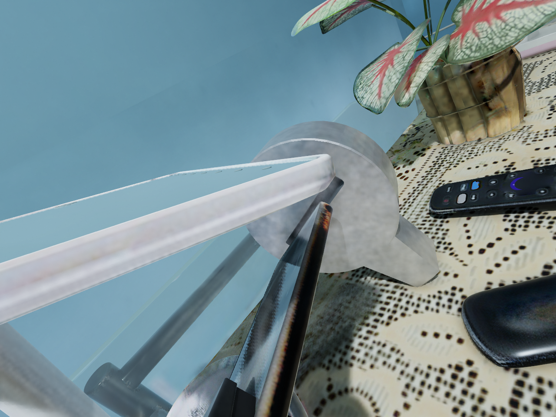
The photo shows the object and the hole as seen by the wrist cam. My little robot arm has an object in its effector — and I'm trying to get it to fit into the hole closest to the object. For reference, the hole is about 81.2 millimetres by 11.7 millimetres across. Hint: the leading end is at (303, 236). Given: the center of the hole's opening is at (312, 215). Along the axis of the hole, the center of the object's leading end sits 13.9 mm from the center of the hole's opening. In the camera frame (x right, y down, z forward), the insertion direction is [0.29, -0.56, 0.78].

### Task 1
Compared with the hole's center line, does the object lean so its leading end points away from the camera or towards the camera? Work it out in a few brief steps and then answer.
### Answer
Leading end at (303, 236)
50 mm back along its center line: (287, 282)
If it were straight, that would be at (285, 285)
The difference has a component of 3.7 px towards the camera
At about 0.99 px/mm, that's 3.7 / 0.99 = 3.7 mm
Its tail end leans asin(3.7 / 50) = 4° that way, so its leading end points away from the camera
Final answer: Away
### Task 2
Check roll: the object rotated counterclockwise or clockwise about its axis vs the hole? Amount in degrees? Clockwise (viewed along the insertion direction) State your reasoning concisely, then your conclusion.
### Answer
Across its leading end, its midline runs from (297, 233) to (308, 239)
Matched to the hole, that would run from (297, 233) to (308, 239)
So it's rolled about 0°
Final answer: 0°
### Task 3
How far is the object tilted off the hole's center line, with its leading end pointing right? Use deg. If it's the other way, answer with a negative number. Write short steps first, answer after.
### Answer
Leading end at (303, 236)
50 mm back along its center line: (287, 282)
If it were straight, that would be at (285, 285)
The difference has a component of 0.7 px right
At about 1.57 px/mm, that's 0.7 / 1.57 = 0.4 mm
Its tail end leans asin(0.4 / 50) = 0° that way
Final answer: 0
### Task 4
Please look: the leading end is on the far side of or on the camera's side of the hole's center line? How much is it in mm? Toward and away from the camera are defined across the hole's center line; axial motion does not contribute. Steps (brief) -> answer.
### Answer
Leading end at (303, 236), hole at (312, 215)
Gap along the axis ≈ 13.9 mm
Pushed straight in, it lands at (307, 225)
Its miss has a component of 10.8 px away from the camera
Scale that way ≈ 0.97 px/mm
Offset = 10.8 / 0.97 = 11.1 mm
Final answer: 11.1 mm to the far side
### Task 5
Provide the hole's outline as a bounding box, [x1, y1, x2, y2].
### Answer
[287, 175, 341, 248]
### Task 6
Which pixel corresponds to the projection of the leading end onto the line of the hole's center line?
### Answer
(308, 226)
